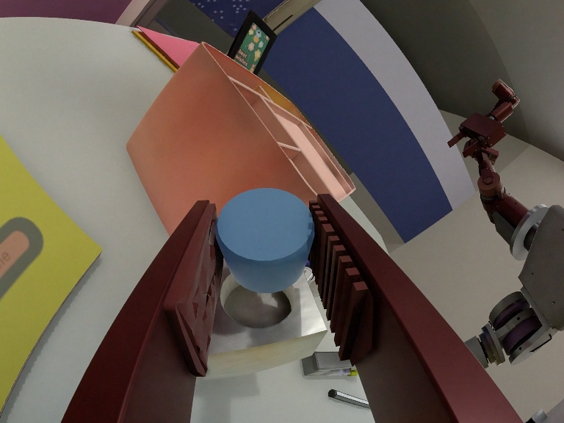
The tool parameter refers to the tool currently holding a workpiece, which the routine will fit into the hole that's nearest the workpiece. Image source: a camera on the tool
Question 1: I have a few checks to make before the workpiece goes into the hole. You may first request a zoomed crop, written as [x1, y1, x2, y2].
[150, 190, 320, 360]
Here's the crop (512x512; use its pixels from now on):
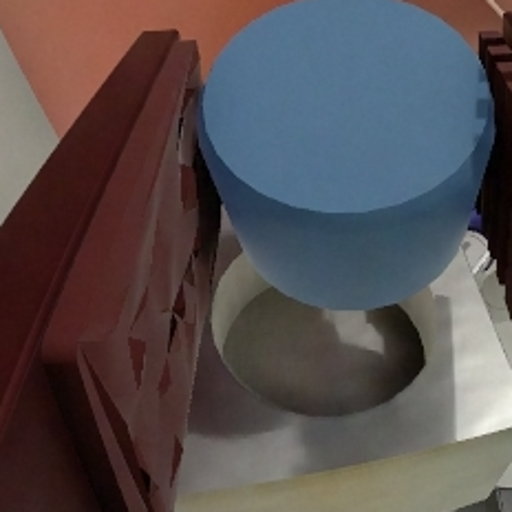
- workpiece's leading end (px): [351, 212]
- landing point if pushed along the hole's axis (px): [347, 283]

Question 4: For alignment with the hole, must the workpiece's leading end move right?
no

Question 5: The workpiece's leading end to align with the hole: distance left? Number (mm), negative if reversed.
2.7

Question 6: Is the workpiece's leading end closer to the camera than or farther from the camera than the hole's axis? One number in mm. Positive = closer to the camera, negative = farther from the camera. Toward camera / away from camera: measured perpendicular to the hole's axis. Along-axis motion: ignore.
-4.6

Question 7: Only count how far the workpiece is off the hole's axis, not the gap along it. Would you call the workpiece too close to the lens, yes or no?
No

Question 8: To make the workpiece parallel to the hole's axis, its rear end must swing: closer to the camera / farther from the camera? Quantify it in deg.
6.4 degrees farther

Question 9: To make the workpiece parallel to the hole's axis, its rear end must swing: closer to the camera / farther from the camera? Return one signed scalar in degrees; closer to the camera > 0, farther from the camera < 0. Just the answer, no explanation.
-6.4
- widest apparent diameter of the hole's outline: 226 px
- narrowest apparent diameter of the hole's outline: 192 px
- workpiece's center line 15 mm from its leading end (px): [347, 130]
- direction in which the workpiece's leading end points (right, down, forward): [-0.02, 0.68, 0.73]
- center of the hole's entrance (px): [324, 313]
